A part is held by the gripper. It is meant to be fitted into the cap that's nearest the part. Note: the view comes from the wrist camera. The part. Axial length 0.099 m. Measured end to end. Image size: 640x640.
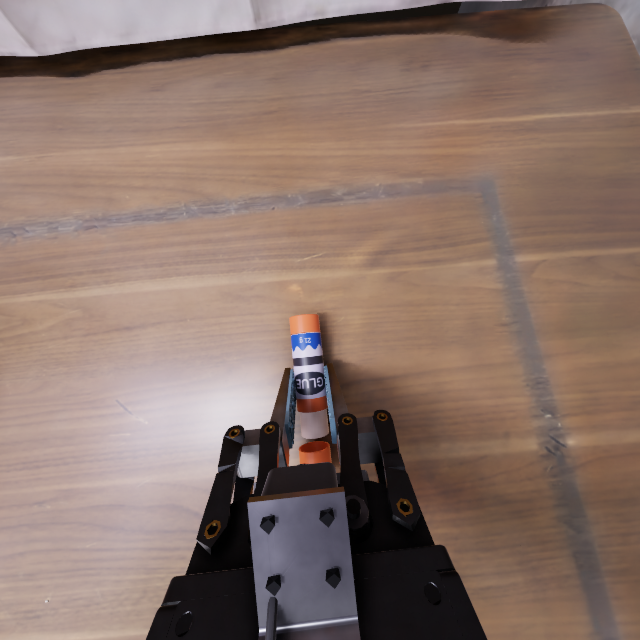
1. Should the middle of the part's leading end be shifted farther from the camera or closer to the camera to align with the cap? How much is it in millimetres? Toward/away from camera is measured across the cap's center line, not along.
Unclear from this view: probably between 7.0 mm closer and 3.0 mm farther. A closer look or another angle would help.
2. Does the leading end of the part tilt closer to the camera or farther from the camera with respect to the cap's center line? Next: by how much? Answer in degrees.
farther, 3°
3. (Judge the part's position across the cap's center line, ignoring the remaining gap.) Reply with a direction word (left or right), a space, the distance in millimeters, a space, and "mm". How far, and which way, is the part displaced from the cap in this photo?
right 2.0 mm
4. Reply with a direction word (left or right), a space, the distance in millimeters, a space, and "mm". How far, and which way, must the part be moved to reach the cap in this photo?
left 2.0 mm
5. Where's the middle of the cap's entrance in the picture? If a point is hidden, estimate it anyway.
[314, 446]
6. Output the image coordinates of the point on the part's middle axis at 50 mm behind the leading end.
[309, 372]
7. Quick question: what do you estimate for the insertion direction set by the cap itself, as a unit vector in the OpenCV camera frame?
[0.11, 0.98, -0.19]
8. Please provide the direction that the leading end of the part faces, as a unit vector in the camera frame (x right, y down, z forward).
[0.10, 0.99, -0.13]
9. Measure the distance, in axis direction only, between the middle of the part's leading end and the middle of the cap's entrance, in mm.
10.3 mm
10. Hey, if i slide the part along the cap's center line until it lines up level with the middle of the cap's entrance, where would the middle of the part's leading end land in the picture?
[316, 446]
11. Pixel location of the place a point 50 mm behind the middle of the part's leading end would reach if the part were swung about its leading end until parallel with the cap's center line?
[309, 372]
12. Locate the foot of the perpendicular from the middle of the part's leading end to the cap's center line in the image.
[312, 433]
